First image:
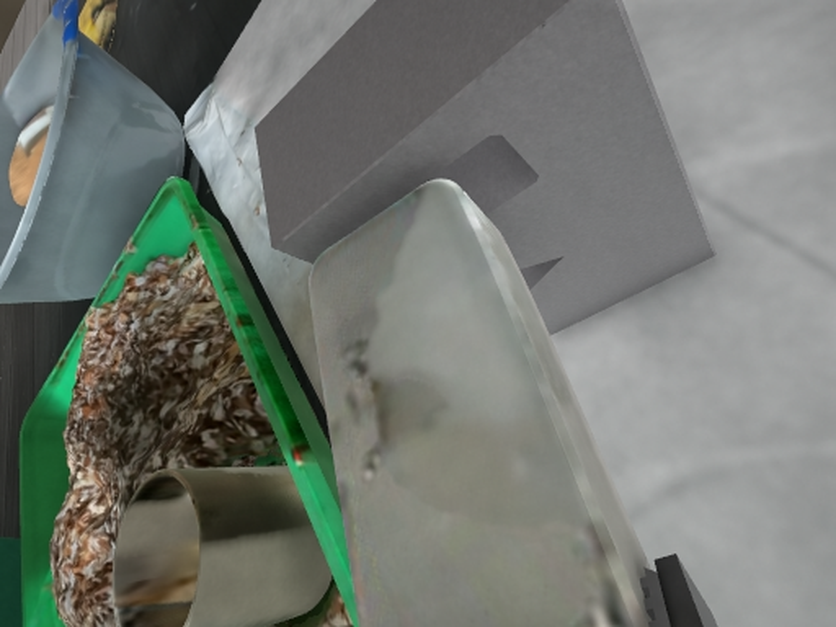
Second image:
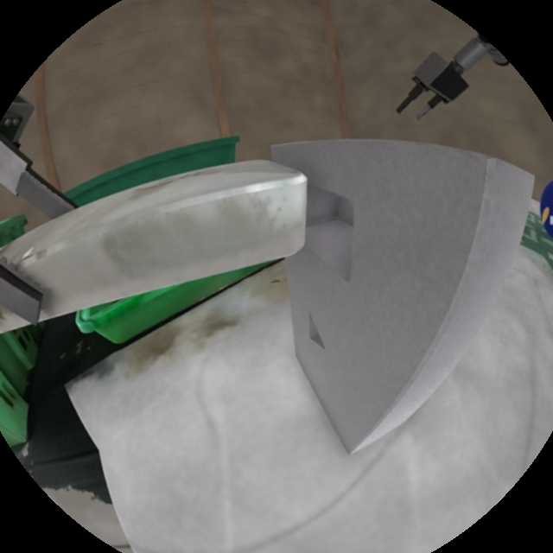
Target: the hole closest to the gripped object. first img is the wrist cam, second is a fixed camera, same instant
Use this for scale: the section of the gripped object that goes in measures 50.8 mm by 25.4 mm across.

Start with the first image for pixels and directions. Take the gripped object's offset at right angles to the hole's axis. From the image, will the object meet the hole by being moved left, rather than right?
No
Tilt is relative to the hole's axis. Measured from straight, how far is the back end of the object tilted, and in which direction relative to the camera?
5°, toward the camera
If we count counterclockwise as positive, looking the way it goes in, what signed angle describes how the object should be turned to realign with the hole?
6°
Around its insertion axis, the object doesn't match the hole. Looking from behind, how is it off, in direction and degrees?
Clockwise by 6°
